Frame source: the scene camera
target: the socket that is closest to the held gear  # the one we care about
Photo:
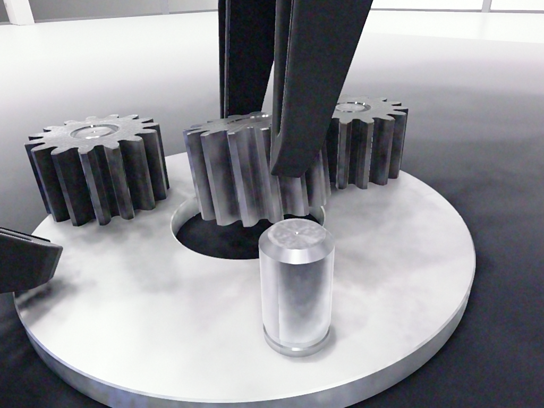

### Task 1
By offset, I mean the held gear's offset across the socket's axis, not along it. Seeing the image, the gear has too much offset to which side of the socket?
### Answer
The right
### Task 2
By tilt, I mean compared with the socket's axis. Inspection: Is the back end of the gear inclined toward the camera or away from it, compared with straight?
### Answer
The back end is inclined 9° away from the camera.
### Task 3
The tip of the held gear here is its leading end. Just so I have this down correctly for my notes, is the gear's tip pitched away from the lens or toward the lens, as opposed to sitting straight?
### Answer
Toward
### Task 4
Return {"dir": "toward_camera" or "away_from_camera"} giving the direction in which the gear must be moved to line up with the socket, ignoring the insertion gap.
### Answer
{"dir": "away_from_camera"}
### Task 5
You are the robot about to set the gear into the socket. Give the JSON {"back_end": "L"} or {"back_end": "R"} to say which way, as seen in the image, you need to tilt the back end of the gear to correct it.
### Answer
{"back_end": "R"}
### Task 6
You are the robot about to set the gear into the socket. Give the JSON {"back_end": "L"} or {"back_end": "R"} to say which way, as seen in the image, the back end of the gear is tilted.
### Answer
{"back_end": "L"}
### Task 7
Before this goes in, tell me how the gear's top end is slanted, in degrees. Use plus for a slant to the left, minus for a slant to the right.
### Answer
+6°
